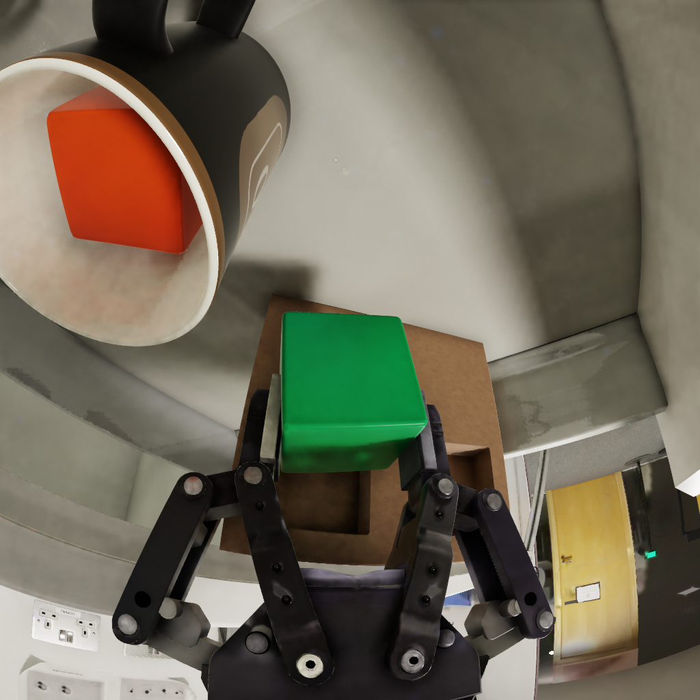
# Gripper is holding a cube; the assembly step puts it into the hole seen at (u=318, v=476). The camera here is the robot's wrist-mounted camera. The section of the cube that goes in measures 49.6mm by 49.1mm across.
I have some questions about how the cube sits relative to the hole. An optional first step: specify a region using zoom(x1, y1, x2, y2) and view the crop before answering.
zoom(130, 260, 500, 630)
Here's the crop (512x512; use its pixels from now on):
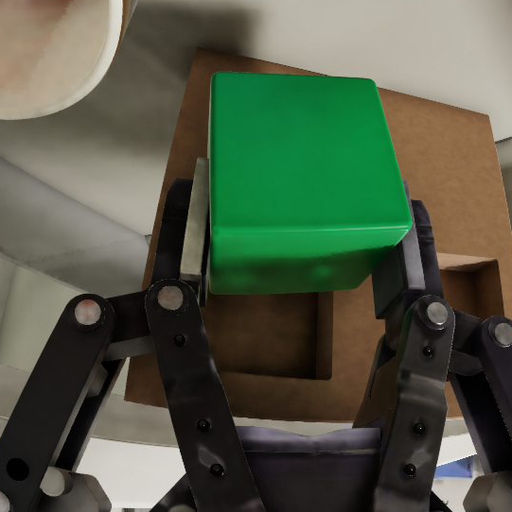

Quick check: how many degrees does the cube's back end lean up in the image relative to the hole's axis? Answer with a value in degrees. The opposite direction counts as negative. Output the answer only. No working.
2

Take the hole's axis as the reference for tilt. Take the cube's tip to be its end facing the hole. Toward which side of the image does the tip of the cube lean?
Right

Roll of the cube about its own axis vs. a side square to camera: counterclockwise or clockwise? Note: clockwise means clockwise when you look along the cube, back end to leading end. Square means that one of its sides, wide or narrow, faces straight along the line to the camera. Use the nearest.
Counterclockwise

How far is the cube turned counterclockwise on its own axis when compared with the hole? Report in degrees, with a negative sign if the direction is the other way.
9

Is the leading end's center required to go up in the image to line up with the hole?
No

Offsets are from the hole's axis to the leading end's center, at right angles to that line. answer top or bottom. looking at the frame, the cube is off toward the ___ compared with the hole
top

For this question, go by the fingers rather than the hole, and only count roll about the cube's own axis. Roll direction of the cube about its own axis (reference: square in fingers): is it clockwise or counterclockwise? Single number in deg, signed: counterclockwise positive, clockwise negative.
7
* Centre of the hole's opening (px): (260, 299)
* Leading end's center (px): (278, 225)
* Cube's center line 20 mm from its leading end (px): (287, 198)
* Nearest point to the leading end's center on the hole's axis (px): (263, 296)
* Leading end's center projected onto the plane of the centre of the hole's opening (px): (276, 230)
